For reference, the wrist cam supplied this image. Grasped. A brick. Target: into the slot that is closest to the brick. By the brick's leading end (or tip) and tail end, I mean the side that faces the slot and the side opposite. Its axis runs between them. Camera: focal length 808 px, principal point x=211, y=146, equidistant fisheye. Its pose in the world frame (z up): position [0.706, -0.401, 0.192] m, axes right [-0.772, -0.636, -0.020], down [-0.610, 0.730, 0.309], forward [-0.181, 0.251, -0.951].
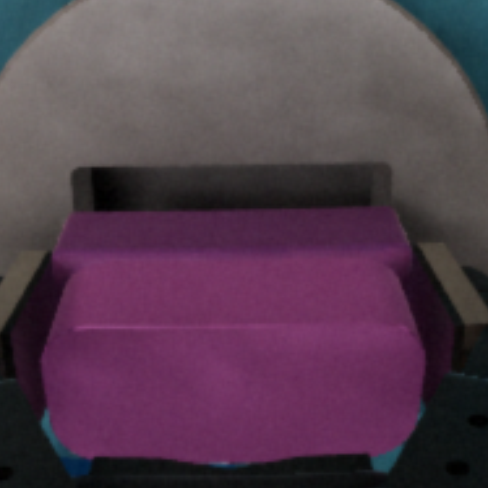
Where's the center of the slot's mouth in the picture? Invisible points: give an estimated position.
x=232, y=239

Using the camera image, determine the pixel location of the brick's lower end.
x=232, y=281

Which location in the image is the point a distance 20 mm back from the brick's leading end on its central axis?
x=232, y=336

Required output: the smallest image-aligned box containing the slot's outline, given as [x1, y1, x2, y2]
[69, 162, 393, 308]

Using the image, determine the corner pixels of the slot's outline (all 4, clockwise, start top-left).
x=69, y=167, x=393, y=162, x=383, y=304, x=83, y=308

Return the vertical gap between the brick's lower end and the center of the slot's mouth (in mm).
7.4

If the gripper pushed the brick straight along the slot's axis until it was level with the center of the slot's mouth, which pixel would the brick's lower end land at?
x=232, y=264

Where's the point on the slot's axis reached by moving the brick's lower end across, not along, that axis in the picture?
x=232, y=255

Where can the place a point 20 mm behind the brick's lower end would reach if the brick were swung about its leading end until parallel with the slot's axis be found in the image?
x=232, y=331

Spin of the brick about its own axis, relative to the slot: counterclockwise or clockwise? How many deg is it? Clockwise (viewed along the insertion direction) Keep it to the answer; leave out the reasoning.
0°

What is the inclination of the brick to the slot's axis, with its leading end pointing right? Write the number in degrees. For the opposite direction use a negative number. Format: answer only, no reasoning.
0

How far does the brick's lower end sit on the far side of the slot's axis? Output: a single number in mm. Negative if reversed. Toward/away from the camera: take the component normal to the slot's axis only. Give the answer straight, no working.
+5.9

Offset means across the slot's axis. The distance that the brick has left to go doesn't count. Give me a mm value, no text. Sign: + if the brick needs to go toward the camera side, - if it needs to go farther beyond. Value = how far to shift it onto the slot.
5.9

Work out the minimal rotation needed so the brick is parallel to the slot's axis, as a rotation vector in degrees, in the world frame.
[2, 2, 0]

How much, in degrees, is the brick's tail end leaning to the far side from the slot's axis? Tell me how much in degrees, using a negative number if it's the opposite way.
+3

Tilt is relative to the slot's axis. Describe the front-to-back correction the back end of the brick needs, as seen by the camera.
Leaning toward the camera

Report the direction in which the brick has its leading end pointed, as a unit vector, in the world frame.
[0.03, -0.04, -1.00]

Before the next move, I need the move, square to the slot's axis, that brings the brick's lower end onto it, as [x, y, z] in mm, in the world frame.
[3.7, -4.6, 0.0]

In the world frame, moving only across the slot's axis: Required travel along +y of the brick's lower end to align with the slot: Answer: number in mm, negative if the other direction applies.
-4.6
